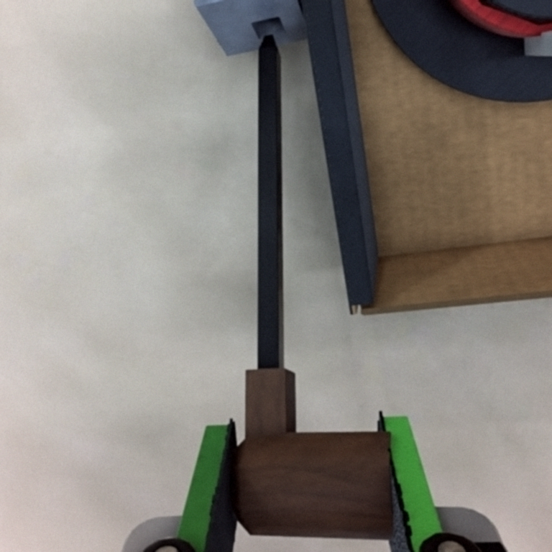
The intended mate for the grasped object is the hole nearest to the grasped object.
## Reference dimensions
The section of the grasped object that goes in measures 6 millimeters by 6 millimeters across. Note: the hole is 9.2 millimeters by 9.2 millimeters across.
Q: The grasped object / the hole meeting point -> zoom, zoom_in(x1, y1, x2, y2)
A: zoom_in(220, 0, 370, 150)
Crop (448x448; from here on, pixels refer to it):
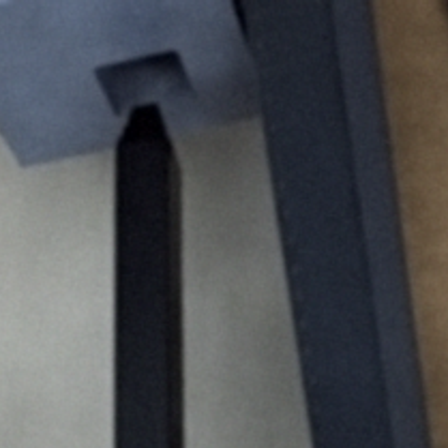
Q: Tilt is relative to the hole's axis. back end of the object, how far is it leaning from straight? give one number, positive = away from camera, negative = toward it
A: -6°
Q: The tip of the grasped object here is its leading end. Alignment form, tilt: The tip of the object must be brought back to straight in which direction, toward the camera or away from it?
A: The tip must be brought back 6° toward the camera.
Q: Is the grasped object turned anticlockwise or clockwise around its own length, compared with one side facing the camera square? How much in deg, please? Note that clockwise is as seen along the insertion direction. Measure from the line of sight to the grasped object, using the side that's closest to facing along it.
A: anticlockwise, 16°
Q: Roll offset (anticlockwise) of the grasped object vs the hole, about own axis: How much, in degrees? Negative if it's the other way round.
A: 1
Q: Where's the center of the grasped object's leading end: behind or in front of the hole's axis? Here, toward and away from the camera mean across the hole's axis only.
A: behind
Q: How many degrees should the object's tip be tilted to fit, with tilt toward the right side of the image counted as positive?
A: -4°
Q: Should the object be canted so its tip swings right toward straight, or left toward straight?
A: Left
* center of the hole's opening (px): [145, 84]
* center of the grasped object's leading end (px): [147, 111]
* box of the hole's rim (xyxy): [91, 48, 197, 117]
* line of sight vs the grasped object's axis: 51°
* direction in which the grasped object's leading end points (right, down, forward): [-0.01, -0.96, 0.28]
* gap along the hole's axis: 0.16 cm
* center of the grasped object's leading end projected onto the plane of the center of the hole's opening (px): [146, 97]
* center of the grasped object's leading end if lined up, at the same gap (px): [146, 98]
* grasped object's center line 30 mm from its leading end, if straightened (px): [168, 372]
